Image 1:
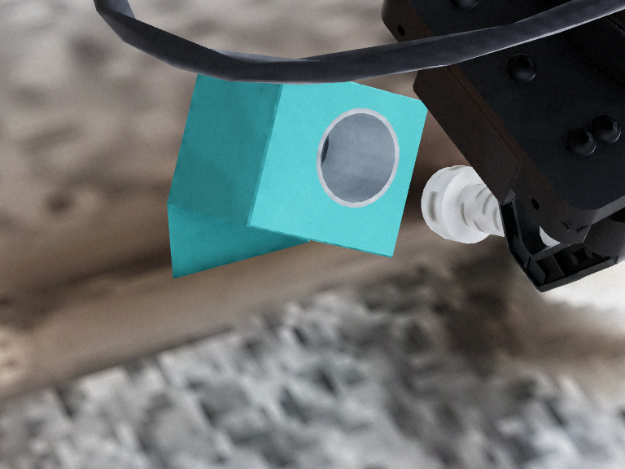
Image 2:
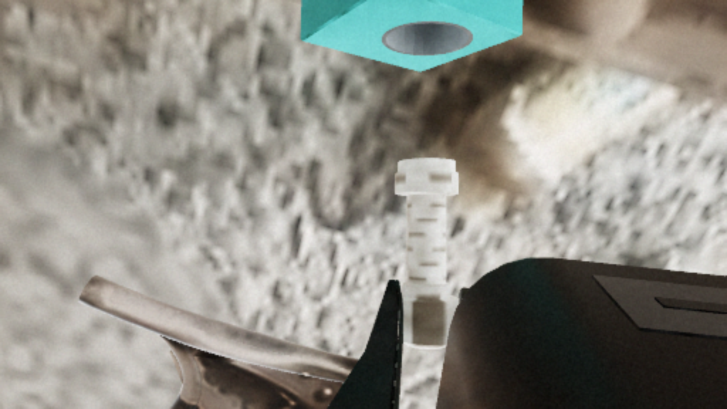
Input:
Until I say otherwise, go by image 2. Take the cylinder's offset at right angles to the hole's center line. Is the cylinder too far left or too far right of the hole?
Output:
right

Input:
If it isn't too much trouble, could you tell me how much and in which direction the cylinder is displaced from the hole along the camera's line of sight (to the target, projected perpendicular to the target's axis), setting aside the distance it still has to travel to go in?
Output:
7.9 mm away from the camera

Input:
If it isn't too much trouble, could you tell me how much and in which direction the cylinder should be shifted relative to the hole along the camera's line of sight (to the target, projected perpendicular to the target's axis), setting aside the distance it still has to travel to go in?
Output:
7.9 mm toward the camera

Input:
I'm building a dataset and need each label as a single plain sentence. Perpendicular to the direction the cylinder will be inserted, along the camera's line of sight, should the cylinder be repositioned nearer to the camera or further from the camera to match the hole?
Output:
It should be repositioned nearer to the camera.
